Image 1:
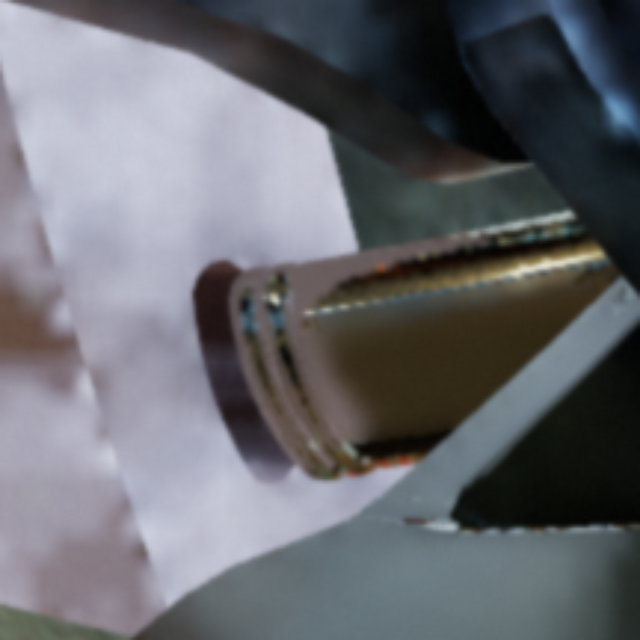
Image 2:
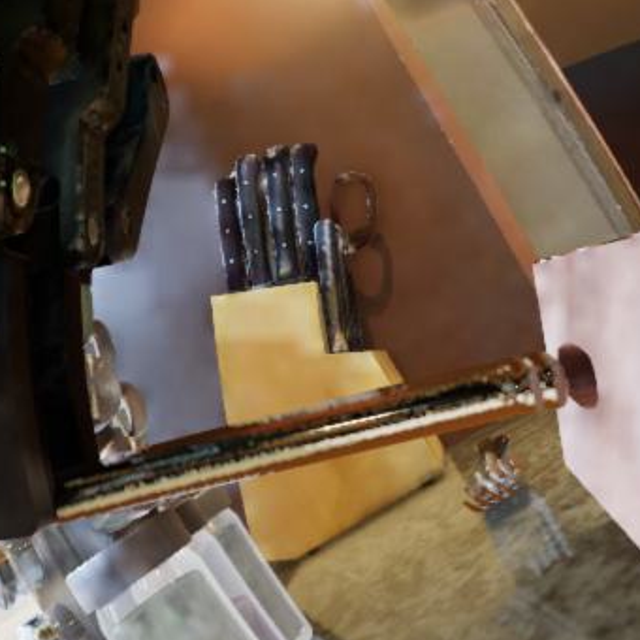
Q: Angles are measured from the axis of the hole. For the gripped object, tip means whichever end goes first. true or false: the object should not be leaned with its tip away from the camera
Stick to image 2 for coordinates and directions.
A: true

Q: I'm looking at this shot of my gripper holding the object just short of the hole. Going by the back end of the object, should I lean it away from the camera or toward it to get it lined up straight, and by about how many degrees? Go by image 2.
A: Away from the camera, 8°
